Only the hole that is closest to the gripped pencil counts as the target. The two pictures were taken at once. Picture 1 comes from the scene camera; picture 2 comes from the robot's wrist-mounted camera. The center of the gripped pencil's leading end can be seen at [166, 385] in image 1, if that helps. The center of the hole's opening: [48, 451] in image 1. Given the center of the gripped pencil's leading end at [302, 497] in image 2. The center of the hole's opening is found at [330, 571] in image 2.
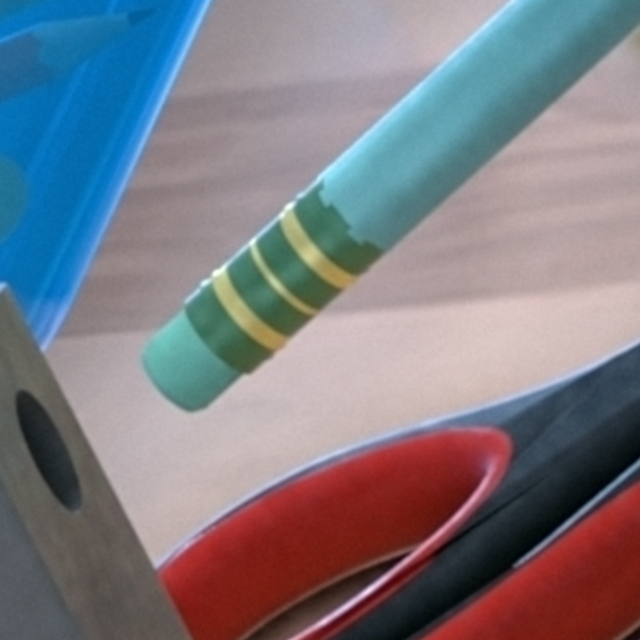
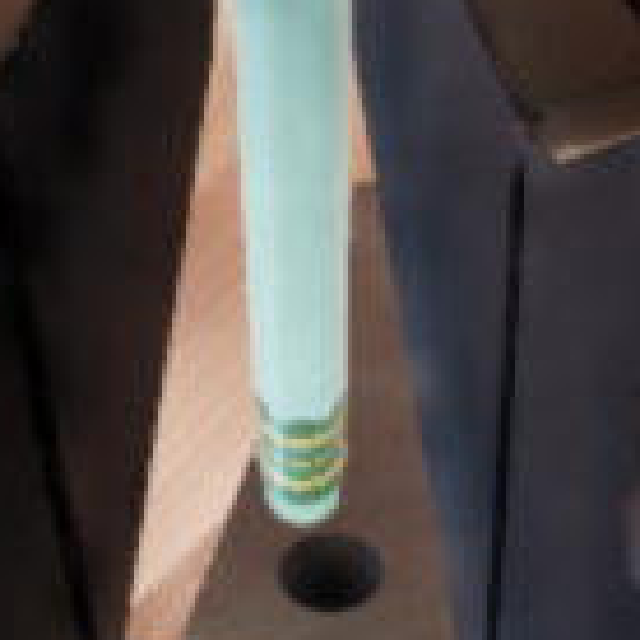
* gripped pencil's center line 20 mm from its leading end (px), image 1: [362, 207]

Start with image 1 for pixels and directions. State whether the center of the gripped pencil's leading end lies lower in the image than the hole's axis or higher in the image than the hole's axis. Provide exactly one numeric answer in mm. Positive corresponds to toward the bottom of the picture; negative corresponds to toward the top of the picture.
-0.7

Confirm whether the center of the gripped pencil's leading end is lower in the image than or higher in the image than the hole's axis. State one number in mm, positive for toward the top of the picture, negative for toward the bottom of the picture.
0.7
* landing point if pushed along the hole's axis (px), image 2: [303, 569]
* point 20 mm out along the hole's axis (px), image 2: [330, 411]
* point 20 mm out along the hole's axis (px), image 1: [292, 336]
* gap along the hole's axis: 9.5 mm

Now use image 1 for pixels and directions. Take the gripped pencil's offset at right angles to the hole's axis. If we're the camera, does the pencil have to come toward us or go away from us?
toward us

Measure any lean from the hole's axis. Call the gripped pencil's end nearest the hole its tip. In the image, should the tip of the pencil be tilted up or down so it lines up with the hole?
up
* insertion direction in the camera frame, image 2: [-0.01, 0.85, 0.52]

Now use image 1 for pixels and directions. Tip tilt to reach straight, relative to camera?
6° toward the camera.

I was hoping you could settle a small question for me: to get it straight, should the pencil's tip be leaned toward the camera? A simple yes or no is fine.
Yes
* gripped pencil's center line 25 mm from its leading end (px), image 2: [299, 345]
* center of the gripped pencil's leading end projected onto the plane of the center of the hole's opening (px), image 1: [52, 438]
